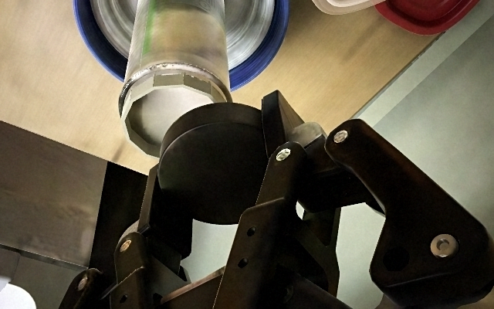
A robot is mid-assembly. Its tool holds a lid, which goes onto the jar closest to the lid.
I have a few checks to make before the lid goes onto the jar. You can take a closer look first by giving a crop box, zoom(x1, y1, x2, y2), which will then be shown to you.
zoom(100, 0, 400, 300)
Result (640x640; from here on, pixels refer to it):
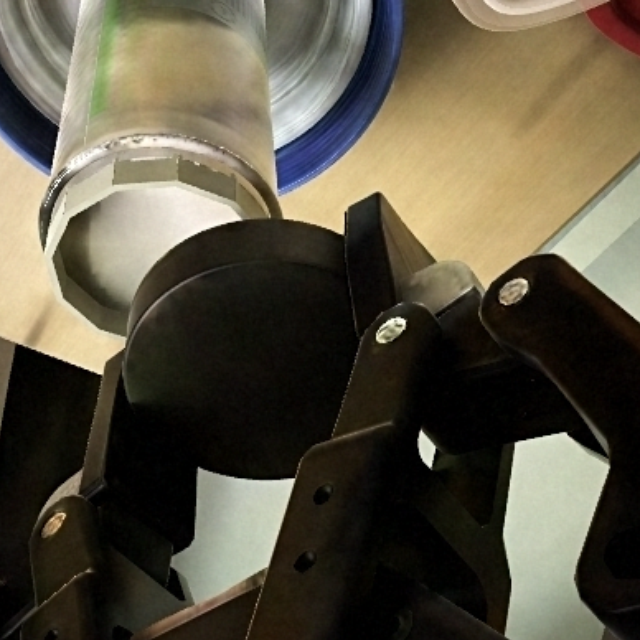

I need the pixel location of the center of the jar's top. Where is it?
(160, 271)

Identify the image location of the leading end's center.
(268, 335)

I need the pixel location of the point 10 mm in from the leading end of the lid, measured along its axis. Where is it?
(269, 371)

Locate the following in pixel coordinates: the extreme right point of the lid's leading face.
(406, 337)

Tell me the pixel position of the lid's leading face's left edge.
(127, 333)

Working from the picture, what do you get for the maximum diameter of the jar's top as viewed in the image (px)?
228 px

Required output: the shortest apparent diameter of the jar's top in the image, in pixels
166 px

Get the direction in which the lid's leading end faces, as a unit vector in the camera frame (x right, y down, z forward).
[-0.05, -0.61, 0.79]

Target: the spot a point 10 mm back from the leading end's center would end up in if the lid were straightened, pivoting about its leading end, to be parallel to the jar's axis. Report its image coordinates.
(271, 377)

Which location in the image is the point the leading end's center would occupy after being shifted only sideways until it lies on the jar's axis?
(157, 347)

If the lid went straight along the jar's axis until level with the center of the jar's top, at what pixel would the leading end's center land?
(264, 260)

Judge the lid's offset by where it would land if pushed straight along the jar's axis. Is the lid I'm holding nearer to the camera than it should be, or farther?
It's nearer than it should be.

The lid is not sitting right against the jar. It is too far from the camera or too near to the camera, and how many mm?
Too near to the camera, by 2.8 mm.

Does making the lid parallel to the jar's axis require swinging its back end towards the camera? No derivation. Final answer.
no

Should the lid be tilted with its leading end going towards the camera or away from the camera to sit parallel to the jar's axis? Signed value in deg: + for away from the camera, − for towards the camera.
-7.6

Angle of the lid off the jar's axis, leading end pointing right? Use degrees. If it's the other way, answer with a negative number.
1.8

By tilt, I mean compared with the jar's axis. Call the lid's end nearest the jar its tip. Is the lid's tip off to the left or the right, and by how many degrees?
The right, 1.8°
